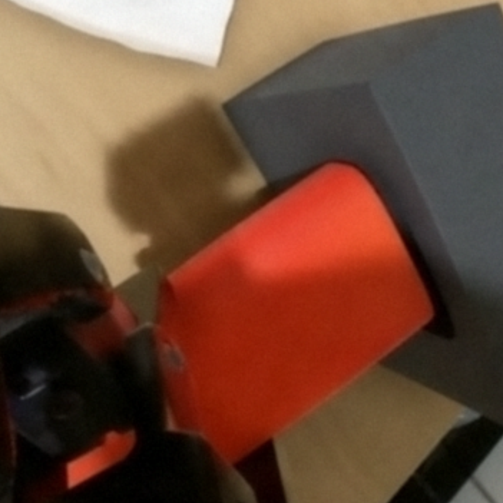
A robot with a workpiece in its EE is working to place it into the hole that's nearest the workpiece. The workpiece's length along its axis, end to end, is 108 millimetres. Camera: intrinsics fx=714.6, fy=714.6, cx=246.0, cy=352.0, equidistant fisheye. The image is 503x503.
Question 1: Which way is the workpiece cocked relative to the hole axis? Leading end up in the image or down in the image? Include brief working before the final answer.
Leading end at [382, 240]
50 mm back along its center line: [198, 376]
If it were straight, that would be at [202, 381]
The difference has a component of 6.5 px up in the image
At about 4.87 px/mm, that's 6.5 / 4.87 = 1.3 mm
Its back end leans asin(1.3 / 50) = 1° that way, so its leading end points down in the image
Answer: Down
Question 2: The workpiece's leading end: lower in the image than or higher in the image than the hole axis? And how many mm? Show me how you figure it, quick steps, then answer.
Leading end at [382, 240], hole at [401, 264]
Gap along the axis ≈ 2.6 mm
Pushed straight in, it lands at [391, 234]
Its miss has a component of 30.0 px up in the image
Scale that way ≈ 4.46 px/mm
Offset = 30.0 / 4.46 = 6.7 mm
Answer: 6.7 mm higher
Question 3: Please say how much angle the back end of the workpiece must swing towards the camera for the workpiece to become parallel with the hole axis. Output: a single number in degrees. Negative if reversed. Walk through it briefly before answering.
If it were straight, the workpiece would be seen about 66° from end-on
It's seen about 69° from end-on
Its back end leans 69 - 66 = 3° farther from the camera, so its leading end points closer to the camera
Answer: 3
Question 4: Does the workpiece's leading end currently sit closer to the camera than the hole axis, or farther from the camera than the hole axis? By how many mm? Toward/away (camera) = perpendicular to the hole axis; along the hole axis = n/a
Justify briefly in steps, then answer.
Leading end at [382, 240], hole at [401, 264]
Gap along the axis ≈ 2.6 mm
Pushed straight in, it lands at [391, 234]
Its miss has a component of 10.5 px closer to the camera
Scale that way ≈ 1.83 px/mm
Offset = 10.5 / 1.83 = 5.7 mm
Answer: 5.7 mm closer
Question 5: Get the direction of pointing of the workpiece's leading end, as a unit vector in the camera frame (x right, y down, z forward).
[0.80, -0.59, 0.11]
